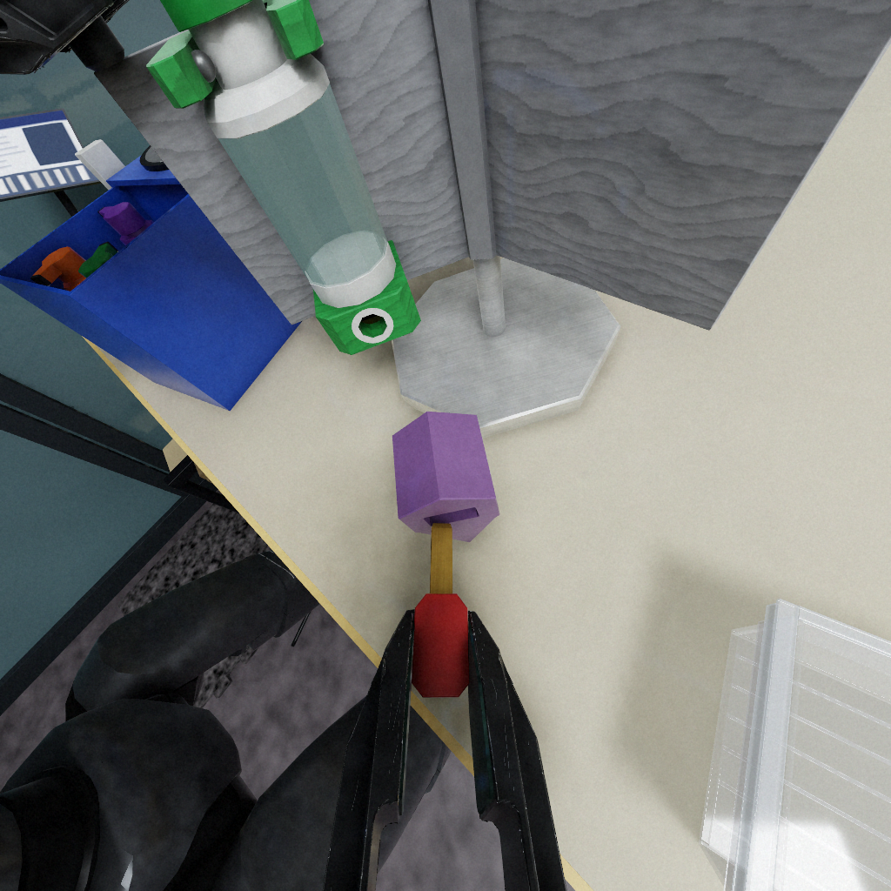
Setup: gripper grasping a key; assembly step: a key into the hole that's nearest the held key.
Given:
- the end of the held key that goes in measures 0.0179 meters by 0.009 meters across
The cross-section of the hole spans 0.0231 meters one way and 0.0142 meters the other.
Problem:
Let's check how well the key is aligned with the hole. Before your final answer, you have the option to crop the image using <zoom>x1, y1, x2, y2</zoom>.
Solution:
<zoom>340, 470, 570, 700</zoom>
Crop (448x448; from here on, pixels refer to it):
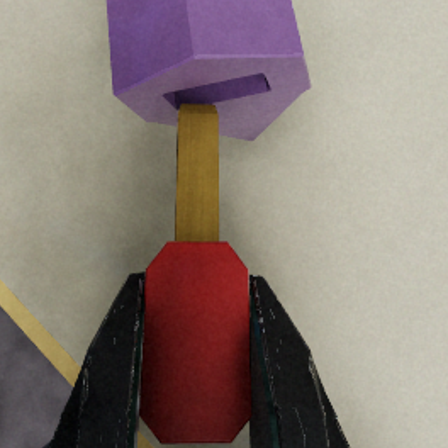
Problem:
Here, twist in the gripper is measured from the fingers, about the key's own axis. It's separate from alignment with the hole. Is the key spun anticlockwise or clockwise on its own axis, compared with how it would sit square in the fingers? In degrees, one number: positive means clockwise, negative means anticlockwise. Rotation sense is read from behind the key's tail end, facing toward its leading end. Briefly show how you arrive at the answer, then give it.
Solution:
Across its leading end, its midline runs from [179, 104] to [216, 104]
Square in the fingers, that would run from [179, 104] to [216, 105]
So it's rolled about 1° anticlockwise
Final answer: -1
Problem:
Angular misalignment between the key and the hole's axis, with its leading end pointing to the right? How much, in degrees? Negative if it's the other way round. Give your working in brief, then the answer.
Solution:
Leading end at [197, 104]
50 mm back along its center line: [195, 369]
If it were straight, that would be at [234, 366]
The difference has a component of 38.9 px to the left
At about 5.4 px/mm, that's 38.9 / 5.4 = 7.2 mm
Its tail end leans asin(7.2 / 50) = 8° that way, so its leading end points to the right
Final answer: +8
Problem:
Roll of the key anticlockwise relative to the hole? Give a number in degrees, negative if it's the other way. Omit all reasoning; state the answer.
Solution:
-16
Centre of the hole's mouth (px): [218, 92]
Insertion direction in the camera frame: [-0.14, -0.85, 0.50]
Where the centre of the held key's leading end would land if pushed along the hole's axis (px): [196, 95]
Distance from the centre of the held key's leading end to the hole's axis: 4.9 mm
